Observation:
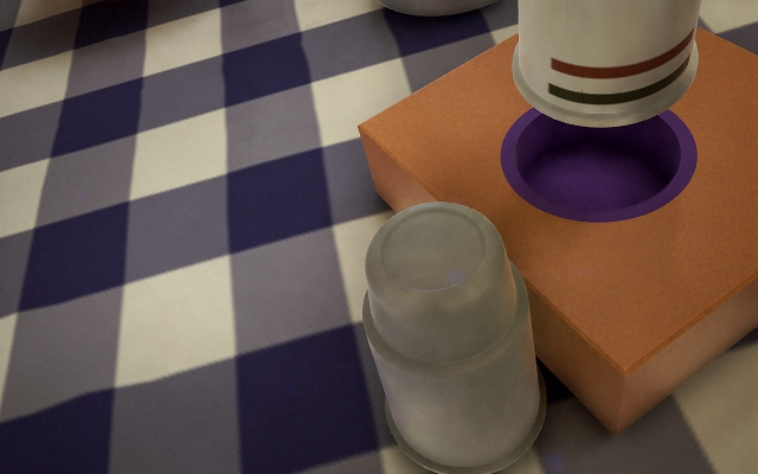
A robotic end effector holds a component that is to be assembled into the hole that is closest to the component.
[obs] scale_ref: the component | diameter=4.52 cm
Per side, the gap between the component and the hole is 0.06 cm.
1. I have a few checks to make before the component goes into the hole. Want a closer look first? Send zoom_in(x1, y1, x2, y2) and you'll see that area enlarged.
zoom_in(440, 0, 740, 300)
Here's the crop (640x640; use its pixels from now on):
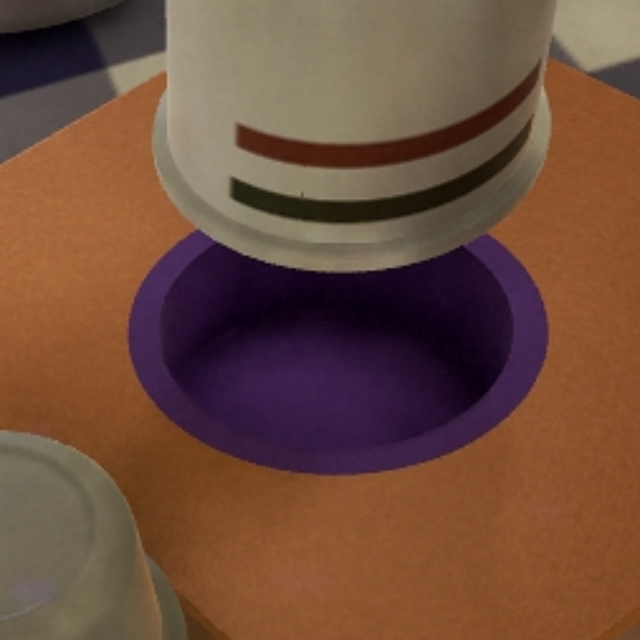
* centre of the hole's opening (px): (330, 322)
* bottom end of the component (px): (343, 139)
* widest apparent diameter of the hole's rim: 355 px
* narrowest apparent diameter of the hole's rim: 238 px
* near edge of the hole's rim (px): (322, 449)
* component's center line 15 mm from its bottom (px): (351, 38)
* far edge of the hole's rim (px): (337, 210)
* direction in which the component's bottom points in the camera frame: [0.20, 0.56, 0.80]
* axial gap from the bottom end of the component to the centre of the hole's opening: 31.0 mm
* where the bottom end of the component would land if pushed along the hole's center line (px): (331, 325)
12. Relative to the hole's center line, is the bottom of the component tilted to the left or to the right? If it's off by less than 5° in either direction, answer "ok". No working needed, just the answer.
ok
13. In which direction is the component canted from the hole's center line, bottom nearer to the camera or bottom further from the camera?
further
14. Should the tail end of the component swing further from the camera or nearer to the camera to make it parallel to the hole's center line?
further
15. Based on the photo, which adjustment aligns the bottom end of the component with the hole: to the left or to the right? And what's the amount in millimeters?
left, 0.2 mm
